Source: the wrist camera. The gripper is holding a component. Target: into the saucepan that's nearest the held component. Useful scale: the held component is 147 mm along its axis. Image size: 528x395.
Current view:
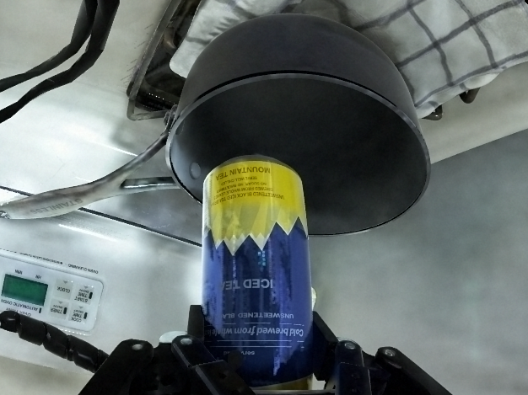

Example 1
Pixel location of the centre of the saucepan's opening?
(299, 179)

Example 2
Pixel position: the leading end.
(252, 177)

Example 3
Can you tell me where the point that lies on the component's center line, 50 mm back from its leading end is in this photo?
(255, 256)

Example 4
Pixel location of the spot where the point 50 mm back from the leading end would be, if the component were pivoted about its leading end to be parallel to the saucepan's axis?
(242, 255)

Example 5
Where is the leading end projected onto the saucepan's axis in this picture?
(299, 189)

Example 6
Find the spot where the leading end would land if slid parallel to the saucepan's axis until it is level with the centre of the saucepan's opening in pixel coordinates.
(253, 167)

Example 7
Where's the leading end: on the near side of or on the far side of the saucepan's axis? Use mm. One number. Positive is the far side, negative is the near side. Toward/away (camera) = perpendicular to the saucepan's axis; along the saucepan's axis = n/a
-8

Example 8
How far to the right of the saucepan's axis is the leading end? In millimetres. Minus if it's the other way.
-29

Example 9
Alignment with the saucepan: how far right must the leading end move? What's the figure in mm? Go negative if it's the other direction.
29

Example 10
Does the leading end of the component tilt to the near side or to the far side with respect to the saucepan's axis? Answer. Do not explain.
near side
